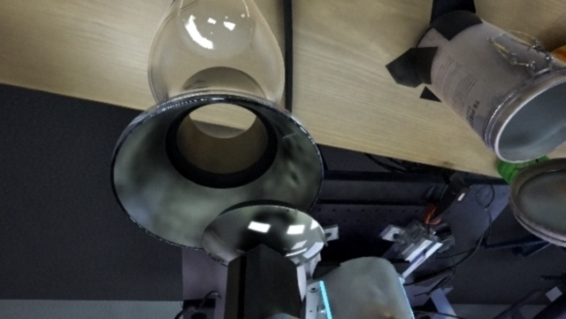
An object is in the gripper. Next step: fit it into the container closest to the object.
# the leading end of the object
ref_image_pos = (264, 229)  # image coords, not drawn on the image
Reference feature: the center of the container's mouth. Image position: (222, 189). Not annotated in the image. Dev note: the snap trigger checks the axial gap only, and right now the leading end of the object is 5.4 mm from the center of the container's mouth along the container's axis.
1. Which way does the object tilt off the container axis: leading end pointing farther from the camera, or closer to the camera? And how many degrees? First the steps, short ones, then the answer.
Leading end at (264, 229)
10 mm back along its center line: (264, 249)
If it were straight, that would be at (267, 248)
The difference has a component of 1.1 px farther from the camera
At about 1.46 px/mm, that's 1.1 / 1.46 = 0.8 mm
Its back end leans asin(0.8 / 10) = 5° that way, so its leading end points closer to the camera
Answer: 5 deg closer
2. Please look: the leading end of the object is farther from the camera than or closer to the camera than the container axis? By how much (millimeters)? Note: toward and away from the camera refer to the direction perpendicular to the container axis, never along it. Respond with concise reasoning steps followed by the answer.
Leading end at (264, 229), container at (222, 189)
Gap along the axis ≈ 5.4 mm
Pushed straight in, it lands at (262, 219)
Its miss has a component of 34.7 px farther from the camera
Scale that way ≈ 1.63 px/mm
Offset = 34.7 / 1.63 = 21.3 mm
Answer: 21.3 mm farther
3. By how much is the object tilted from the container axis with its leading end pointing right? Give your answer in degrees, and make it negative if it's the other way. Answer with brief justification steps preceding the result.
Leading end at (264, 229)
10 mm back along its center line: (264, 249)
If it were straight, that would be at (267, 248)
The difference has a component of 2.8 px left
At about 2.43 px/mm, that's 2.8 / 2.43 = 1.2 mm
Its back end leans asin(1.2 / 10) = 7° that way, so its leading end points right
Answer: 7
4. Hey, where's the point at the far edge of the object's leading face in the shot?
(265, 255)
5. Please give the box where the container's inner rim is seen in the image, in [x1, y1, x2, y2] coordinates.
[113, 100, 317, 248]
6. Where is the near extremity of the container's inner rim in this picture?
(210, 100)
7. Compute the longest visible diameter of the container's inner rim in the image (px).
204
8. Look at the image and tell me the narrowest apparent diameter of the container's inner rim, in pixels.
148
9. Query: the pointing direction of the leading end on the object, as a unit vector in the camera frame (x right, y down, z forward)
[-0.04, -0.68, 0.73]
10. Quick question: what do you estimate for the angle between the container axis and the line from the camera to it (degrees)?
44
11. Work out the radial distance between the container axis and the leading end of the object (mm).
26.5
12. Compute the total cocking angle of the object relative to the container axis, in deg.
8
